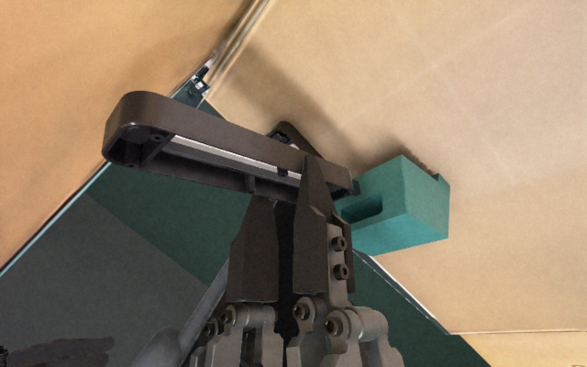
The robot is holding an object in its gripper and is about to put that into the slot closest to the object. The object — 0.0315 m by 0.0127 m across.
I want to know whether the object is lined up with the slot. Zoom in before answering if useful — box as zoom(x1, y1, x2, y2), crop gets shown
zoom(80, 0, 410, 330)
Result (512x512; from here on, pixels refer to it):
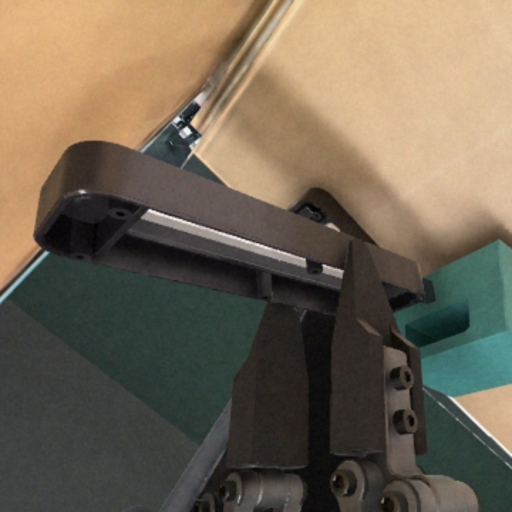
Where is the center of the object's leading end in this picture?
x=408, y=301
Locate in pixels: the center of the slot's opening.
x=435, y=326
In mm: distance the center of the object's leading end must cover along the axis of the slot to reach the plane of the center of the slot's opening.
14.7 mm
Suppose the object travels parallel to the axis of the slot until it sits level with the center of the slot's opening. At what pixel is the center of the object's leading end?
x=434, y=315
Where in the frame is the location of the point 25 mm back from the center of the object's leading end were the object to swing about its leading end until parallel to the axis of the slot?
x=359, y=273
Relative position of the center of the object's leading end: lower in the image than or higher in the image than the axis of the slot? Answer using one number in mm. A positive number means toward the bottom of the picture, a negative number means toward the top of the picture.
-3.7
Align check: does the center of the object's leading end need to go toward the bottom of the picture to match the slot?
yes
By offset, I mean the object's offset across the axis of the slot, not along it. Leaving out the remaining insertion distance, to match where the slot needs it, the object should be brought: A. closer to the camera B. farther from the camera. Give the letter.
A
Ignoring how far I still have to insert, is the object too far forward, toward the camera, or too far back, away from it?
It's too far back.
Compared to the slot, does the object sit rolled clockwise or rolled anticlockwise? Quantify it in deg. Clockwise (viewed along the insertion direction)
anticlockwise, 1°
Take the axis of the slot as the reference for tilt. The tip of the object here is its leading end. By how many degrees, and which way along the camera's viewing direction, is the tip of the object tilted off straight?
15° away from the camera
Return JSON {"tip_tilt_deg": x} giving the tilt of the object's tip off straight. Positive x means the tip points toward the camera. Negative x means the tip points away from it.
{"tip_tilt_deg": -15}
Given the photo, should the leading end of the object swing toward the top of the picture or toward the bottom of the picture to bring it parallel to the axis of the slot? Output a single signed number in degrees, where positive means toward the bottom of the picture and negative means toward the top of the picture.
8
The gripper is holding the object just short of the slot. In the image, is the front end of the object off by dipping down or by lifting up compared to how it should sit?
up
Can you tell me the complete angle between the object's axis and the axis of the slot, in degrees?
17°
